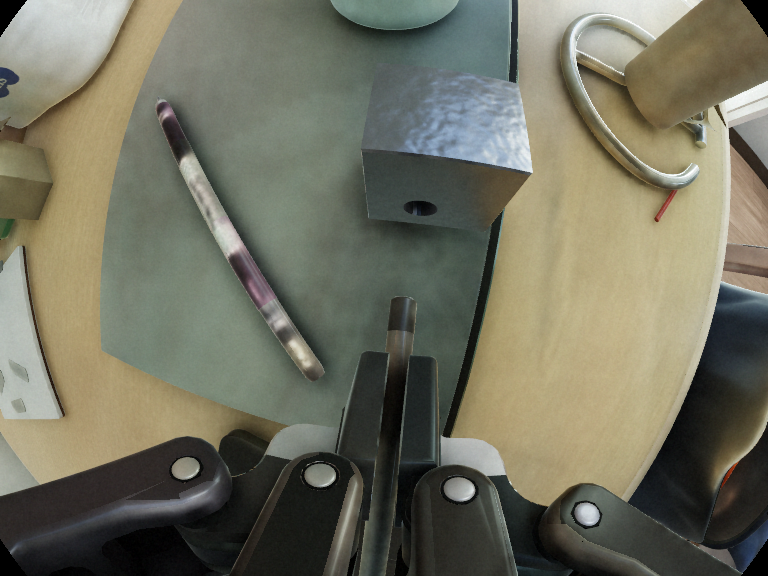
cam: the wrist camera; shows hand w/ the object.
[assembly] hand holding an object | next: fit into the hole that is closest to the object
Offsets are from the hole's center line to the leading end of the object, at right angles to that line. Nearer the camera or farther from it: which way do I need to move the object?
Nearer the camera.

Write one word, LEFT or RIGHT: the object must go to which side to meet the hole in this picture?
RIGHT

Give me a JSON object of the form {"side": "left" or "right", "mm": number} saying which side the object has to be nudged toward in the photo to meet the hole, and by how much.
{"side": "right", "mm": 3}

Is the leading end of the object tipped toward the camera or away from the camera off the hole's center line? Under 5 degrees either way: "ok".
Away

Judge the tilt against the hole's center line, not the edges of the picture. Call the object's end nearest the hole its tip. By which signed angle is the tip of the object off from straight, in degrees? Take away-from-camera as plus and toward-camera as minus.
+7°

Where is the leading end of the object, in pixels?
[403, 298]

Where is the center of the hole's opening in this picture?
[420, 208]

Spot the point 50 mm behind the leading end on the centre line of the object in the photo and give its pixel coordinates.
[385, 470]

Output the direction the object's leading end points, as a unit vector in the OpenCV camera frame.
[0.11, -0.94, 0.32]

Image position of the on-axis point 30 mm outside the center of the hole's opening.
[412, 306]

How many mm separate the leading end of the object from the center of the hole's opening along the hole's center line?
28 mm

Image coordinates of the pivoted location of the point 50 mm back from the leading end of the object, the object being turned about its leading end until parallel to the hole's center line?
[385, 463]

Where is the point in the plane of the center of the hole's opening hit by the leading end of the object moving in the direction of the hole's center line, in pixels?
[411, 213]
